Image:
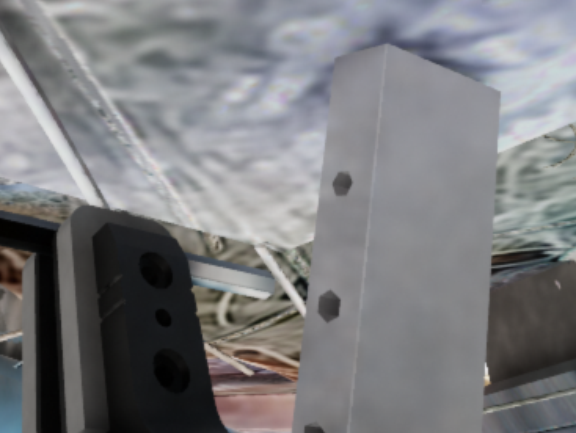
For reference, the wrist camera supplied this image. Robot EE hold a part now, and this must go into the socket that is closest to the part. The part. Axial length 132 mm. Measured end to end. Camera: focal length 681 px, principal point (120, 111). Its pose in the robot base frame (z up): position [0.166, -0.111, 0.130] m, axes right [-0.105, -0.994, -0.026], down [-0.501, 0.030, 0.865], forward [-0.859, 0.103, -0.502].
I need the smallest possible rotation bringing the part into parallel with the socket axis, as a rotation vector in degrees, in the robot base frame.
[0, 0, 3]
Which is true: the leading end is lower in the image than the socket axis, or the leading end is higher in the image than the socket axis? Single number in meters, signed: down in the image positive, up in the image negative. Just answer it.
-0.0018
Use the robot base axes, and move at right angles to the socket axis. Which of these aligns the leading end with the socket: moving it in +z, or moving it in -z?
+z
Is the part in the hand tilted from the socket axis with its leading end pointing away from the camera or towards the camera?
away
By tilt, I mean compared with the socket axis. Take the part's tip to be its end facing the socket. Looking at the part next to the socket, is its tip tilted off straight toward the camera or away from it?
Its tip is tilted off away from the camera.
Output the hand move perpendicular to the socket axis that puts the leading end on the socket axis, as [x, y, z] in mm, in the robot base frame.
[-0.4, 0.3, 1.7]
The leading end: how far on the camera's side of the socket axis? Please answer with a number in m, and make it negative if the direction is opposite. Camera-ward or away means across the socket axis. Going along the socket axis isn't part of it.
-0.0002
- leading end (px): (266, 285)
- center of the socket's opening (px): (328, 306)
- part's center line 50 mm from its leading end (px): (58, 240)
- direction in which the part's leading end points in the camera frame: [0.85, 0.28, 0.45]
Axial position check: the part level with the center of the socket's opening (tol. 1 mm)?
no
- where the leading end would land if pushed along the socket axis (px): (329, 297)
